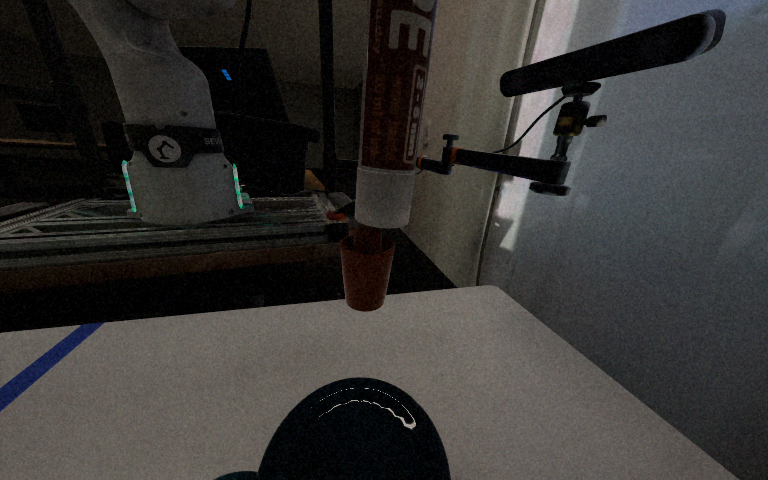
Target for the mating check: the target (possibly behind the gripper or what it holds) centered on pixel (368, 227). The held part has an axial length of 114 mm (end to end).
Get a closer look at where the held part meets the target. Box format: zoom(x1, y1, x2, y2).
zoom(310, 130, 440, 260)
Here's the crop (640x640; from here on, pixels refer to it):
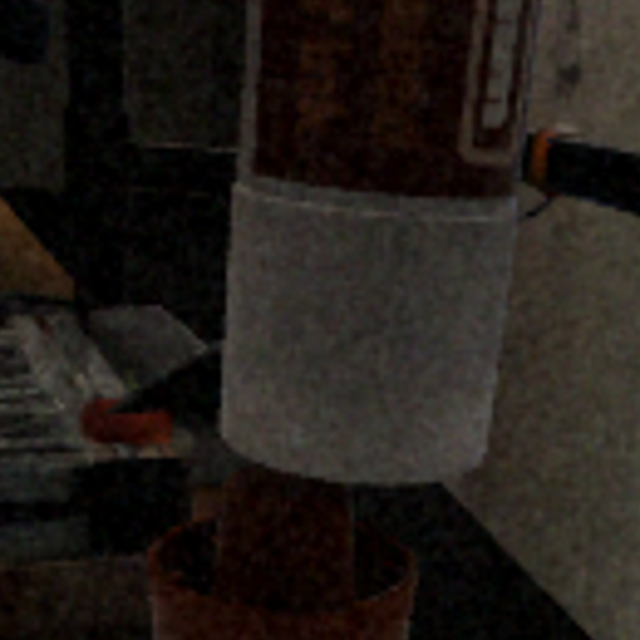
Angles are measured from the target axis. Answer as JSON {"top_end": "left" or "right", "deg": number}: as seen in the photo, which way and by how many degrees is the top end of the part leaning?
{"top_end": "right", "deg": 2}
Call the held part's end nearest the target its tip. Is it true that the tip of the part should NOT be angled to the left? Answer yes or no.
yes
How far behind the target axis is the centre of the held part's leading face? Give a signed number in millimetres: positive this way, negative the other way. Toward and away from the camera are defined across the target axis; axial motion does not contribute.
1
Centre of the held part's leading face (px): (352, 441)
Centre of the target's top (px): (287, 479)
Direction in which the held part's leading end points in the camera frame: [-0.10, 0.92, 0.37]
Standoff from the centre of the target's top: 3 mm
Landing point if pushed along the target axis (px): (350, 479)
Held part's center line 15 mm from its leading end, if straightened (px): (366, 213)
